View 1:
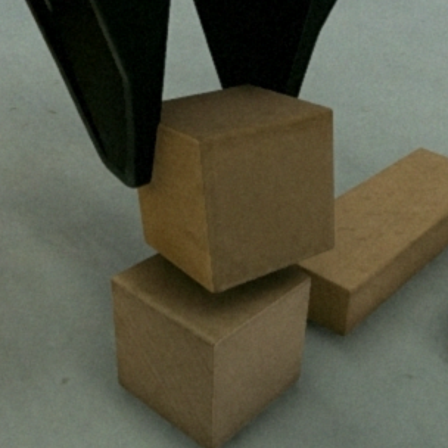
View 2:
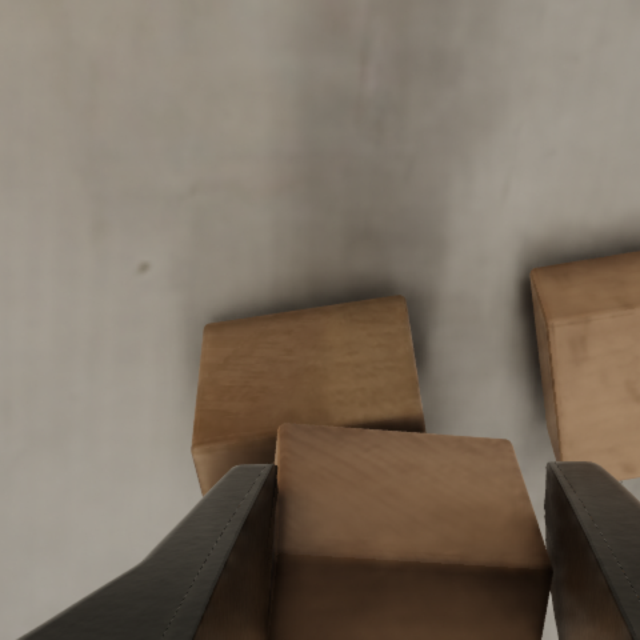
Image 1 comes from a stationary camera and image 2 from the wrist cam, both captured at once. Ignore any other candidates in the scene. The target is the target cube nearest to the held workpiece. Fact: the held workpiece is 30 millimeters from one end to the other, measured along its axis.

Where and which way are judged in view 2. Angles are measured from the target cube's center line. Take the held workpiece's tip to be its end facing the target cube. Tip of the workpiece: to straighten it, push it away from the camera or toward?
Toward
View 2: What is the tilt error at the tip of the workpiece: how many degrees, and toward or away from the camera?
10° away from the camera
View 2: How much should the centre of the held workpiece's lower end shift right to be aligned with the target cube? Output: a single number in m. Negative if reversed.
-0.008
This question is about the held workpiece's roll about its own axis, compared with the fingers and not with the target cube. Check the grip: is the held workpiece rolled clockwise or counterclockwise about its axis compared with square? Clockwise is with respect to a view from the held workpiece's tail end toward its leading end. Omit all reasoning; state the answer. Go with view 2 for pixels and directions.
Clockwise
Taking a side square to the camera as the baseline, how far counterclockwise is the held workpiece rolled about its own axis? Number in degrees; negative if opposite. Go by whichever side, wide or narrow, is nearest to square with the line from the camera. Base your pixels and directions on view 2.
-12
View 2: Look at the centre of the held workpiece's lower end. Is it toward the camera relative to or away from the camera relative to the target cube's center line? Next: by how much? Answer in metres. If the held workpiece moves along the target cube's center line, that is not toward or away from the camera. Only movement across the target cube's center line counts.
0.001 m toward
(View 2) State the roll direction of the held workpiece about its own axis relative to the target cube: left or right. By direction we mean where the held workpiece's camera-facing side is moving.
Right
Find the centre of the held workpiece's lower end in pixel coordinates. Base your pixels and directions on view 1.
(238, 246)
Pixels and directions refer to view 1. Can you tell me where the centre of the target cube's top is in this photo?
(213, 275)
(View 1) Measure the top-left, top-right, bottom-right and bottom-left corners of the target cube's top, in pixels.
(107, 276), (212, 222), (314, 275), (214, 344)
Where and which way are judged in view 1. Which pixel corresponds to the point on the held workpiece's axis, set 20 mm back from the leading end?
(231, 156)
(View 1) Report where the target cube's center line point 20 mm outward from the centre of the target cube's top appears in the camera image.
(215, 191)
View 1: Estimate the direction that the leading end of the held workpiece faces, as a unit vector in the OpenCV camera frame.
[0.03, 0.91, 0.41]
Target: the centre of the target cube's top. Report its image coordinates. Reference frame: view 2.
(324, 522)
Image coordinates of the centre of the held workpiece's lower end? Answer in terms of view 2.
(383, 531)
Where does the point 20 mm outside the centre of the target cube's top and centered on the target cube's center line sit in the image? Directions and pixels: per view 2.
(328, 634)
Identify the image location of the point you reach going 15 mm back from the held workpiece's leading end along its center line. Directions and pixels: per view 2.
(390, 599)
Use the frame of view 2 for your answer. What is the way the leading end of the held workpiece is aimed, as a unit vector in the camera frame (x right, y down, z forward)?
[-0.09, -0.31, 0.95]
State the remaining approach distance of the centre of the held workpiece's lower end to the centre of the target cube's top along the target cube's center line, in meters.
0.004 m
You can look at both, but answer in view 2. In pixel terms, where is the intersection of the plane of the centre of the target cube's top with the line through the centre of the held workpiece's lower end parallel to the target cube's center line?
(381, 512)
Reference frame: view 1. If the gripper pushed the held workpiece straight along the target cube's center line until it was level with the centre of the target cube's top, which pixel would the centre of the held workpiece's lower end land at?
(237, 260)
